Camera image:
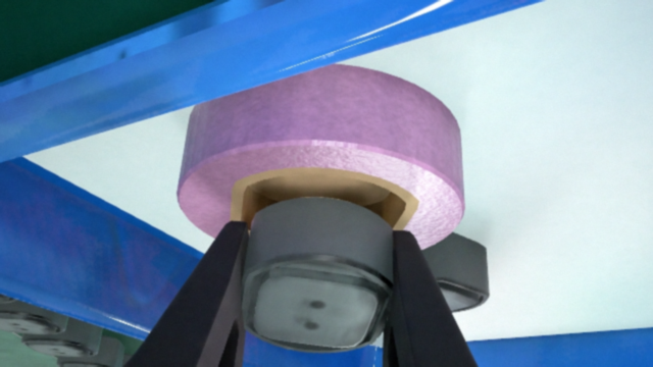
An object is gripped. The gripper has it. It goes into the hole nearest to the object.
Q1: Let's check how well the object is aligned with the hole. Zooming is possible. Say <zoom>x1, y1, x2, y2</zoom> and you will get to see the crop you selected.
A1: <zoom>180, 97, 450, 367</zoom>
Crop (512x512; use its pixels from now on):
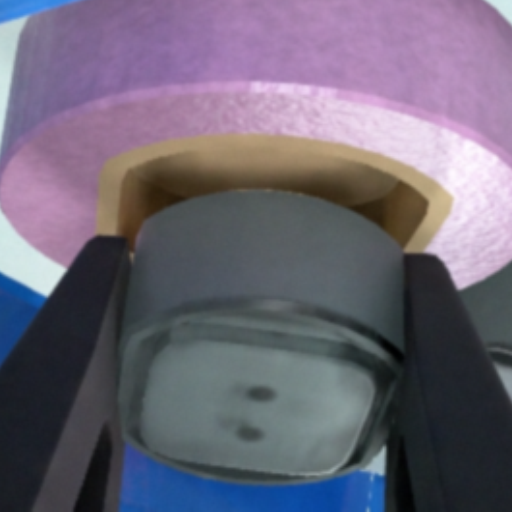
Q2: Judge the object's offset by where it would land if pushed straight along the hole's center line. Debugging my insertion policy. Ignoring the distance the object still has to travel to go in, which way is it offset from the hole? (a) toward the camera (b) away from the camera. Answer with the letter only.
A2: b
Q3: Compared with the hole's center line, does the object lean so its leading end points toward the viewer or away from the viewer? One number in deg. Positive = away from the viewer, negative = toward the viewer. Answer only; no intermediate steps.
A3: +17
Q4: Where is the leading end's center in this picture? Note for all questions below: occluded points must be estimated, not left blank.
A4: (264, 284)
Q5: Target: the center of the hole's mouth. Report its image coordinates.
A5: (266, 224)
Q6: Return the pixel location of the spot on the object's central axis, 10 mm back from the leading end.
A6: (258, 376)
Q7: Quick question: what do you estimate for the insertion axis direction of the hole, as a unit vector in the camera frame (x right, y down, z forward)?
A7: [0.04, -0.89, 0.45]
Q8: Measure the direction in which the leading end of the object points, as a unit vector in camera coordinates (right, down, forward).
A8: [0.05, -0.72, 0.69]
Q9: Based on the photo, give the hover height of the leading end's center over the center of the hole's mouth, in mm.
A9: 4.7
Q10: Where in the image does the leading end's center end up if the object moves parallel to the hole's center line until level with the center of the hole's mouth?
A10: (267, 236)
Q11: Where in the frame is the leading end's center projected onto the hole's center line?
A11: (263, 273)
